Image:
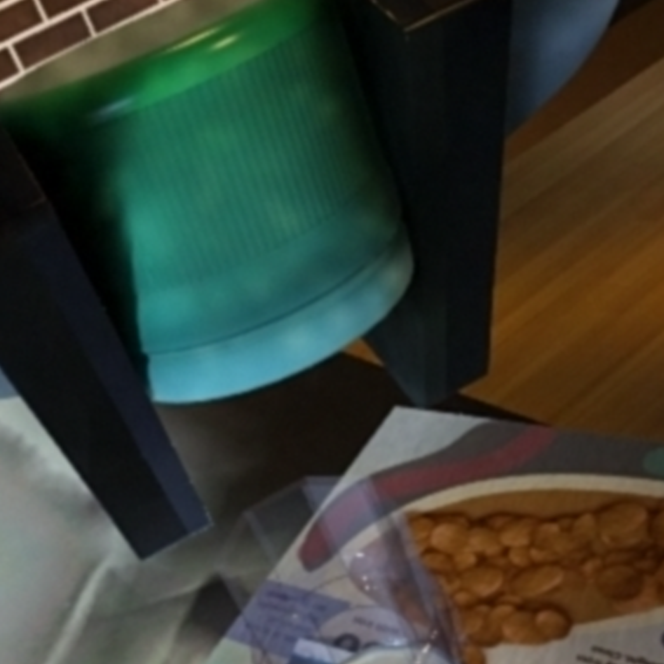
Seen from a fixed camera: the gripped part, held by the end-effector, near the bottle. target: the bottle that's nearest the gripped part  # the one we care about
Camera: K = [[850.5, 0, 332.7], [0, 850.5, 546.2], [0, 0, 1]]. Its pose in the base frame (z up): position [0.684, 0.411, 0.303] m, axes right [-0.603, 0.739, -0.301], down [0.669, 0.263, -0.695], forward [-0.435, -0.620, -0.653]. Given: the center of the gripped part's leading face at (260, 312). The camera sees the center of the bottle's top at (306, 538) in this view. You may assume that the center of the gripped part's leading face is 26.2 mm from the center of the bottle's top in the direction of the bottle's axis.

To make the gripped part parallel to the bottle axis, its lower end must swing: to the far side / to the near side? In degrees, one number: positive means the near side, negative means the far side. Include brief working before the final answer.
If it were straight, the gripped part would be seen about 65° from end-on
It's seen about 68° from end-on
Its tail end leans 68 - 65 = 3° to the far side, so its lower end points to the near side
Answer: -3

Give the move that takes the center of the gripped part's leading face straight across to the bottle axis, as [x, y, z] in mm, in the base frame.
[1.7, -5.0, 0.0]

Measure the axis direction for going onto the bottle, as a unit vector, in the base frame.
[0.00, 0.00, -1.00]

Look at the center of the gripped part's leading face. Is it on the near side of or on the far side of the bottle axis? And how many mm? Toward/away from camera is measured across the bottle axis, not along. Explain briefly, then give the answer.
Lower end at (260, 312), bottle at (306, 538)
Gap along the axis ≈ 26.2 mm
Pushed straight on, it lands at (353, 539)
Its miss has a component of 19.5 px to the near side
Scale that way ≈ 6.32 px/mm
Offset = 19.5 / 6.32 = 3.1 mm
Answer: 3.1 mm to the near side

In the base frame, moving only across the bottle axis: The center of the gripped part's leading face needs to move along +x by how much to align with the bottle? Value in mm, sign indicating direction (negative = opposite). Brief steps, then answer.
Move right ≈ -4.3 mm, along [-0.82, 0.57, 0.00]
Move to the far side ≈ 3.1 mm, along [-0.57, -0.82, 0.00]
x: -4.3 × -0.82 + 3.1 × -0.57 = 1.8 mm
Answer: 1.8

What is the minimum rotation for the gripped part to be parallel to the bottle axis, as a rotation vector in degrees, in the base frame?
[-2, 2, 0]

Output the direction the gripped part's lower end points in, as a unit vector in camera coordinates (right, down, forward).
[0.31, 0.72, 0.62]

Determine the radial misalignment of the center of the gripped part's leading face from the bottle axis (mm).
5.3
